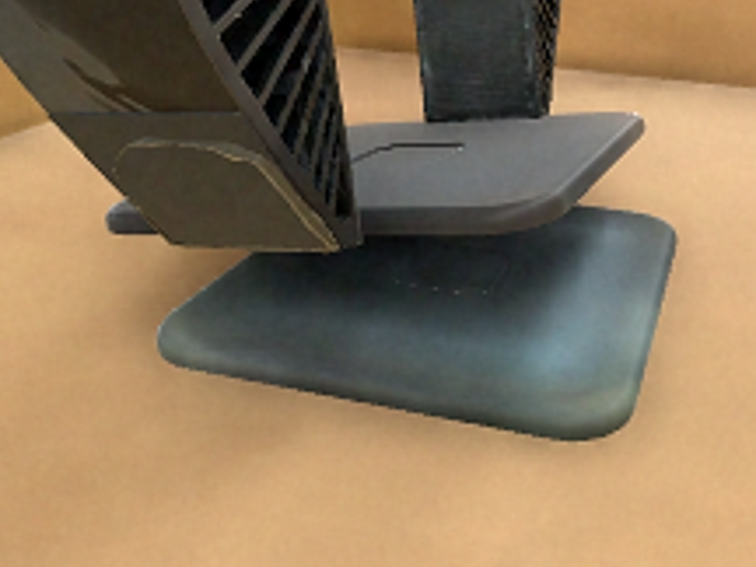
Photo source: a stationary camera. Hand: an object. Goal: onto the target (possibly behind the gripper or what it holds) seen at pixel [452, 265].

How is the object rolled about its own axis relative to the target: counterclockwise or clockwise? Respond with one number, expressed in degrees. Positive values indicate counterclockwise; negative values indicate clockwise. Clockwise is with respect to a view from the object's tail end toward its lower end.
-3
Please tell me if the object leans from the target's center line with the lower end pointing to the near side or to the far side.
Near side
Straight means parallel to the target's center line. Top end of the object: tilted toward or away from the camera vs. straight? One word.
away
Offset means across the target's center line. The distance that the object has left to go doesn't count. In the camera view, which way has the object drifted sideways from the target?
To the left
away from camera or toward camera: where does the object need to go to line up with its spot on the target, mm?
toward camera, 9.6 mm
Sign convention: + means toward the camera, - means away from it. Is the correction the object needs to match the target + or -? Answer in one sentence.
The correction is +.
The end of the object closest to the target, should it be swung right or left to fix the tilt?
It should be swung left.
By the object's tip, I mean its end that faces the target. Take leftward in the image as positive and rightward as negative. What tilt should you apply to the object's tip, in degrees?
6°
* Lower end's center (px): [409, 171]
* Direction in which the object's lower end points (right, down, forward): [0.10, 0.94, 0.33]
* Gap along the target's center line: 0.0143 m
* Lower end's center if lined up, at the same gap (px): [450, 190]
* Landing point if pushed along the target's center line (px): [412, 243]
